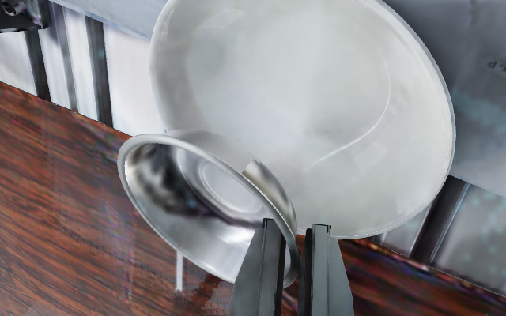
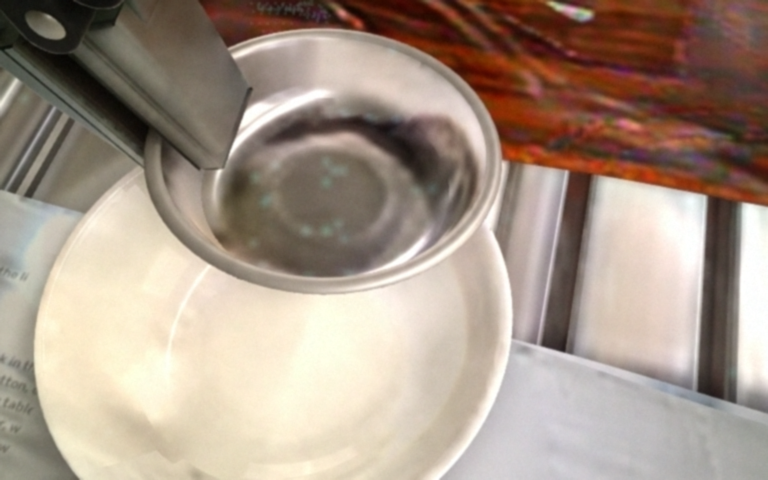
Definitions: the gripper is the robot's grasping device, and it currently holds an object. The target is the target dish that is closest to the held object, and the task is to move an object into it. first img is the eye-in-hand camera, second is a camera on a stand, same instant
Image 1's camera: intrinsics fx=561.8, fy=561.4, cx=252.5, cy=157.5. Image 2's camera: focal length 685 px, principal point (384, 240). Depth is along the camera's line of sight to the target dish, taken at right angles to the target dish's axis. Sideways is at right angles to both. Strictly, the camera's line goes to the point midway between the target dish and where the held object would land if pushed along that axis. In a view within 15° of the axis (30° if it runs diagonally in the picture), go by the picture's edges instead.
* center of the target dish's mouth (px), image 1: (284, 119)
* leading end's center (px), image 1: (230, 185)
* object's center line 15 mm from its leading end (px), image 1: (203, 218)
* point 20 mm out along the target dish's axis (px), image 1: (253, 155)
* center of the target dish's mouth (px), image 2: (272, 299)
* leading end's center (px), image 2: (326, 193)
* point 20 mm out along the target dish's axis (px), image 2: (254, 259)
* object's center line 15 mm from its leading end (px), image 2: (326, 141)
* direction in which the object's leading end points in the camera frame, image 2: [-0.06, 0.57, 0.82]
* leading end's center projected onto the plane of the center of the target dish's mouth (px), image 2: (334, 232)
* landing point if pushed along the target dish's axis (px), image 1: (255, 155)
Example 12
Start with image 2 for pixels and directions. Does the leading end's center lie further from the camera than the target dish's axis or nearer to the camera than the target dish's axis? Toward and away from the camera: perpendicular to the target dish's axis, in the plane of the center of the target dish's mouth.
further
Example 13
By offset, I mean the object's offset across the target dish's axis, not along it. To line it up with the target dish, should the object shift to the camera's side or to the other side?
the camera's side
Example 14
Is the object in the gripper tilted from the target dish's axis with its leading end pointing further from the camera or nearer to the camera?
nearer
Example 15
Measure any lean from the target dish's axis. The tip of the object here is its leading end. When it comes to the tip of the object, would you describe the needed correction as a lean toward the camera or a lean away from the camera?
Away
